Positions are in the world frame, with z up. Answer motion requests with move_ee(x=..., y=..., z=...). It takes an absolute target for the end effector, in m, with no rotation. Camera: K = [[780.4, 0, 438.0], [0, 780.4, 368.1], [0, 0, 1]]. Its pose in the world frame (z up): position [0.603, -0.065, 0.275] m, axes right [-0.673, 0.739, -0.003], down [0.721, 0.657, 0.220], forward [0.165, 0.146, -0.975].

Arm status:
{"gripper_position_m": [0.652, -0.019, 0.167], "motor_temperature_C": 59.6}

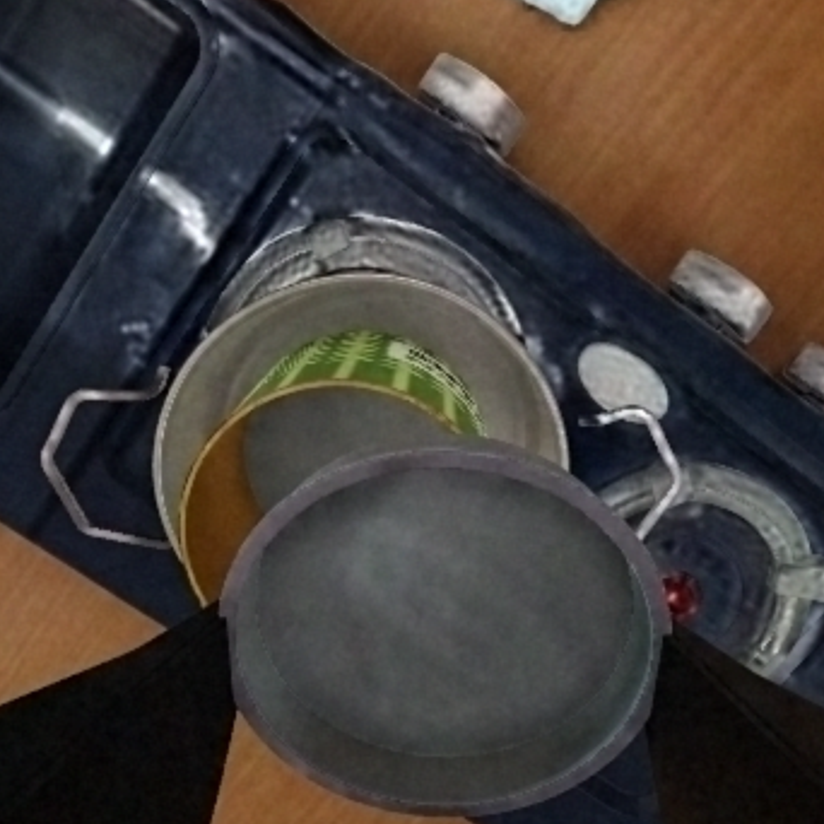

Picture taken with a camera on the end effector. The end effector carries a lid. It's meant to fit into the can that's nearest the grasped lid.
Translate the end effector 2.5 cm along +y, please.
move_ee(x=0.652, y=0.006, z=0.167)
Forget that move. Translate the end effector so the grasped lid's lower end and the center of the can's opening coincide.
move_ee(x=0.667, y=-0.031, z=0.137)
